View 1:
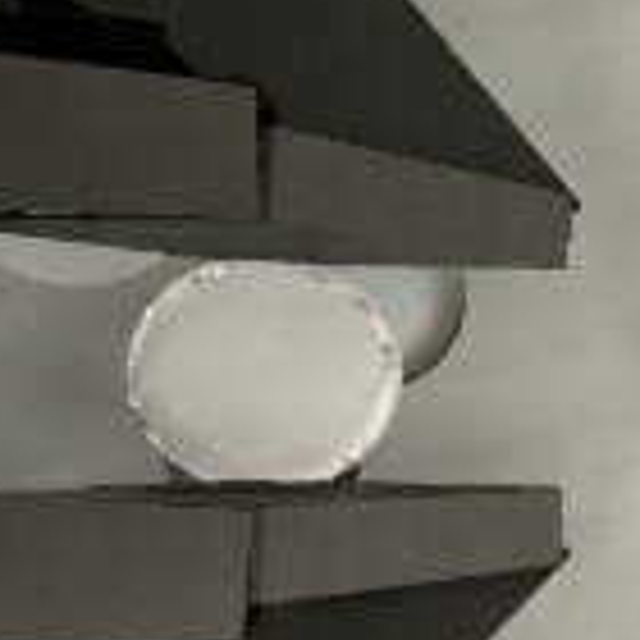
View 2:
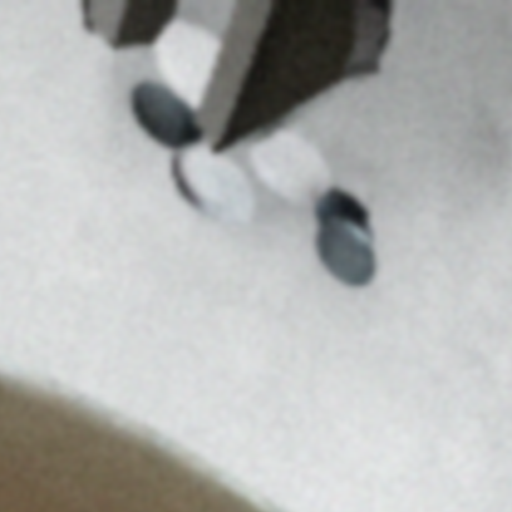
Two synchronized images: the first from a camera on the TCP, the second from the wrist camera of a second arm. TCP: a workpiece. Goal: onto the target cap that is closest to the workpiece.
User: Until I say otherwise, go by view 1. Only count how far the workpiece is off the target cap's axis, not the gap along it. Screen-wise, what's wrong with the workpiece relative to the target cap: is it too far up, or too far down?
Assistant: It's too far down on the screen.

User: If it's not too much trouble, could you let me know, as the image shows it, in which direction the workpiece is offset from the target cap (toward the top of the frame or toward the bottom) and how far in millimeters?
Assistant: Toward the bottom of the frame, 6.1 mm

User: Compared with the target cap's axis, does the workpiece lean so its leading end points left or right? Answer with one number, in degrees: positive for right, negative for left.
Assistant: -6

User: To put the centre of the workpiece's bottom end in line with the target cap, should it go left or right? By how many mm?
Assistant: right, 3.9 mm
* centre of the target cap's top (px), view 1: x=351, y=294
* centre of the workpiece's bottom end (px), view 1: x=269, y=372
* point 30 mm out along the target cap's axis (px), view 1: x=308, y=298
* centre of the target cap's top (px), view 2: x=214, y=180
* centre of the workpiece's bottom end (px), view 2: x=201, y=73
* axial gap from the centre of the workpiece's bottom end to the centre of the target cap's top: 22.8 mm
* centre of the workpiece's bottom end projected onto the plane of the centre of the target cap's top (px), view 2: x=197, y=151
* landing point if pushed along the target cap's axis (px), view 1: x=306, y=360
